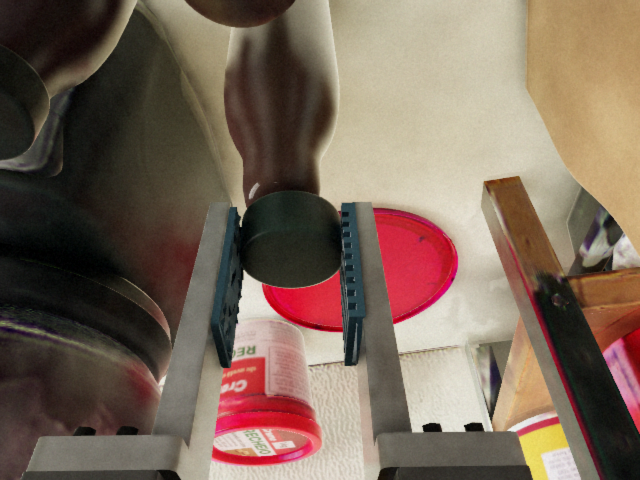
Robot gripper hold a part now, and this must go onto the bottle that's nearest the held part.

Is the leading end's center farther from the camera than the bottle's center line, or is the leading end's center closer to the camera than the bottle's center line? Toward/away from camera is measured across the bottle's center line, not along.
Closer
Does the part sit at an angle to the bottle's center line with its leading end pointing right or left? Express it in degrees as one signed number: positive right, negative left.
0
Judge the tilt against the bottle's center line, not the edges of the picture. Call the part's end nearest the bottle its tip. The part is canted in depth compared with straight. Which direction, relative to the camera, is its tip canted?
Toward the camera
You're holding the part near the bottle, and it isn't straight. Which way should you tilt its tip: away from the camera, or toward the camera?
away
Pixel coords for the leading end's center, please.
[291, 223]
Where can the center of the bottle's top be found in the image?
[281, 207]
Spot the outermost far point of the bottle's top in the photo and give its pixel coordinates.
[282, 228]
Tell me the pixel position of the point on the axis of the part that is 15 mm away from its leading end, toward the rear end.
[292, 262]
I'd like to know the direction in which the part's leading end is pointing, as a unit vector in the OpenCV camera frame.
[-0.04, -0.79, 0.61]
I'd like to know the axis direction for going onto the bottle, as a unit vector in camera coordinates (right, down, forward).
[-0.05, -0.77, 0.64]
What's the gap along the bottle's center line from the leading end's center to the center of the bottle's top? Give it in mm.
10.6 mm
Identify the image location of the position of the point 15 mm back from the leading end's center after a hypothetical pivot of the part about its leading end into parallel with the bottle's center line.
[292, 261]
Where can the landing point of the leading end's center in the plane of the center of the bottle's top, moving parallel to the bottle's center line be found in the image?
[291, 200]
